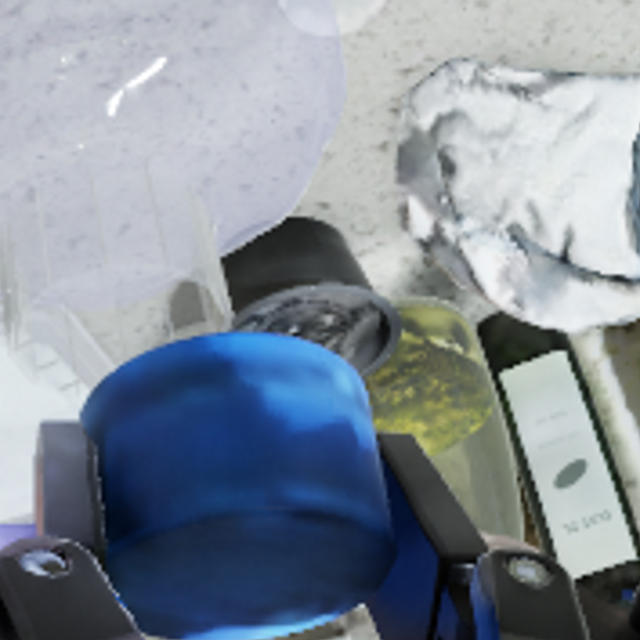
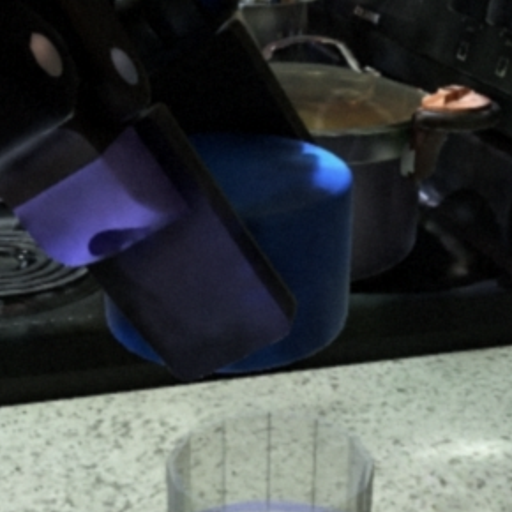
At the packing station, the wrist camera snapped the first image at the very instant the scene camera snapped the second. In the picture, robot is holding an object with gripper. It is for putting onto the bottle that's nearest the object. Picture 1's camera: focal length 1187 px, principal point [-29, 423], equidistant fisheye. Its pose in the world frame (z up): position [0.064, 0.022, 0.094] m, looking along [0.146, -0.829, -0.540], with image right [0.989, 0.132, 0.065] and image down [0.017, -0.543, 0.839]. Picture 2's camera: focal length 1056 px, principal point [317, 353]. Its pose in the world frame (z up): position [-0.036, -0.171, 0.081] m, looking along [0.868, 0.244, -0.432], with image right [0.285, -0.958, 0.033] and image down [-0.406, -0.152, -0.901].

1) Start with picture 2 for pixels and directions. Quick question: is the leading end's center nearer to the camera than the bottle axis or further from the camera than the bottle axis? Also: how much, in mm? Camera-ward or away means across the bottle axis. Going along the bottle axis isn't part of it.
12.6 mm further
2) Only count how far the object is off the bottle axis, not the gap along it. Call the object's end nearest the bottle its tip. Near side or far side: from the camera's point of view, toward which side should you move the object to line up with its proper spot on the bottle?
Near side
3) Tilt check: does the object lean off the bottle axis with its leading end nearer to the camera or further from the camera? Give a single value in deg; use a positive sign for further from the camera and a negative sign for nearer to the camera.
4.2
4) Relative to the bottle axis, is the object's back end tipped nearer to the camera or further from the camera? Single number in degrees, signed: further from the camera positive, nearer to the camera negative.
-4.2
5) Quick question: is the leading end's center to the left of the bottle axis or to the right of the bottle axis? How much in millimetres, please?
7.6 mm left
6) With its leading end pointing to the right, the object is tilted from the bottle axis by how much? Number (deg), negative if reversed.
0.4
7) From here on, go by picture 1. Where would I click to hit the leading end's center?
[222, 414]
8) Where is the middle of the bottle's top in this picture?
[119, 336]
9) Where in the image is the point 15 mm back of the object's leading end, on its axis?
[233, 508]
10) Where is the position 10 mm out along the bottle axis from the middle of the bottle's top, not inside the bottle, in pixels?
[128, 388]
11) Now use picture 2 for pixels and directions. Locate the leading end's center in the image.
[227, 315]
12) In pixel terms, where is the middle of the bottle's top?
[270, 460]
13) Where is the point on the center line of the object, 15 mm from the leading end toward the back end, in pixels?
[226, 236]
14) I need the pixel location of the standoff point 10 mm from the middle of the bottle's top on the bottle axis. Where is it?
[271, 410]
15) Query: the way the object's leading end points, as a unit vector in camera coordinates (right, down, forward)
[-0.03, 0.87, 0.50]
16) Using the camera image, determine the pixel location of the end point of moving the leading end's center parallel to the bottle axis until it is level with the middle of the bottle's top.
[228, 425]
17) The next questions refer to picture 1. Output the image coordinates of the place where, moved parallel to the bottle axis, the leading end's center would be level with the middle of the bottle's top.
[195, 293]
